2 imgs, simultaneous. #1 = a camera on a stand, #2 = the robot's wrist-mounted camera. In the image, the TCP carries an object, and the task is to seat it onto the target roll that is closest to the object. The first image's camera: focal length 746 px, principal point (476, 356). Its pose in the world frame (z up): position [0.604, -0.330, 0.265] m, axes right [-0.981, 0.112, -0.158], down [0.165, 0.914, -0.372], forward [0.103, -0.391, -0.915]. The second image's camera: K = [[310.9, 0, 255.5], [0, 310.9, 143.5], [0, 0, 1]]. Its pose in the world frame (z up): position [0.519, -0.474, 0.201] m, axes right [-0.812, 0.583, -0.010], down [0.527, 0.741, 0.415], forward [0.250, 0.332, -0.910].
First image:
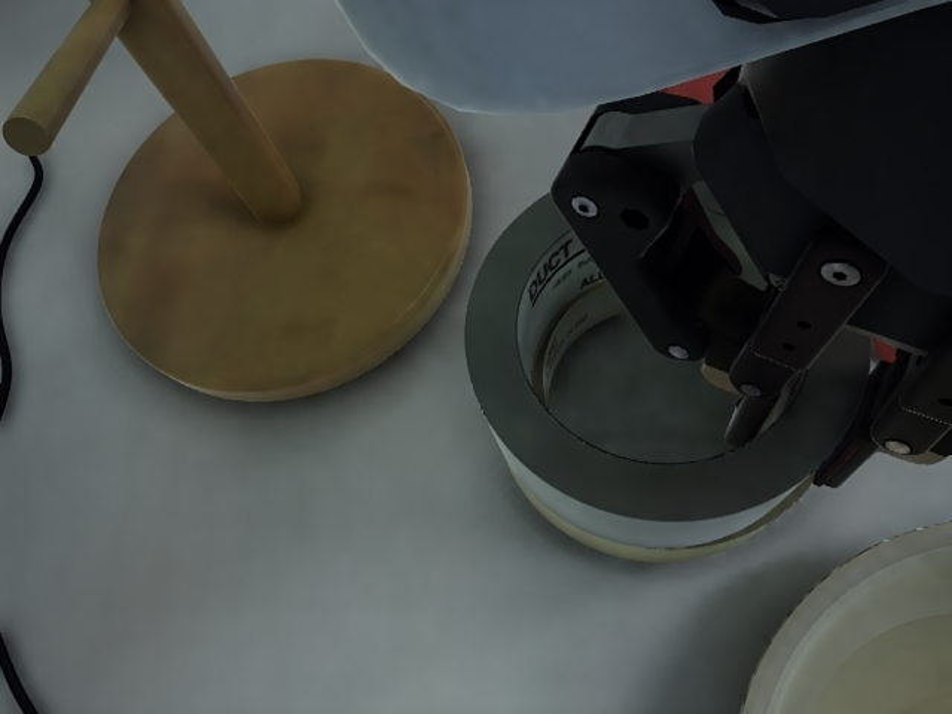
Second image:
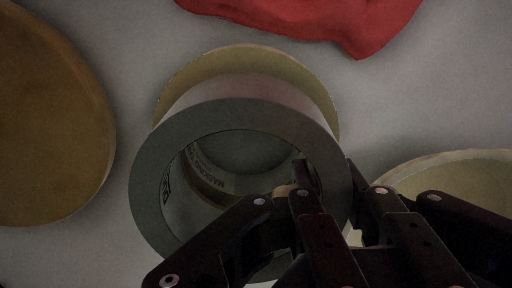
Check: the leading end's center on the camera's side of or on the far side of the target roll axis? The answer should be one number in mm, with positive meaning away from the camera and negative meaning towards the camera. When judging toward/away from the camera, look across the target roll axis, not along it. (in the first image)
-6.4
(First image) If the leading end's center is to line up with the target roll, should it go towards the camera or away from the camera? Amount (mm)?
6.4 mm away
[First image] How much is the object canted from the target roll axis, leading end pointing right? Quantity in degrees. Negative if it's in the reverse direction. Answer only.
-0.8
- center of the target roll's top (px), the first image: (658, 372)
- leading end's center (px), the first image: (649, 383)
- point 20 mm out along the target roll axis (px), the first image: (662, 349)
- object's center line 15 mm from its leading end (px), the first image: (653, 367)
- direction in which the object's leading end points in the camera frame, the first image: [0.15, 0.37, 0.92]
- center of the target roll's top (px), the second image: (245, 143)
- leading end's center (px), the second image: (245, 158)
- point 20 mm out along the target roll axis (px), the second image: (244, 159)
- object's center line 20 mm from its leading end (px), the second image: (244, 175)
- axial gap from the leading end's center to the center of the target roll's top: 5.8 mm
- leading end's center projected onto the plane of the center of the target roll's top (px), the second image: (245, 153)
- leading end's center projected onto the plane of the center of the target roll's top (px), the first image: (648, 389)
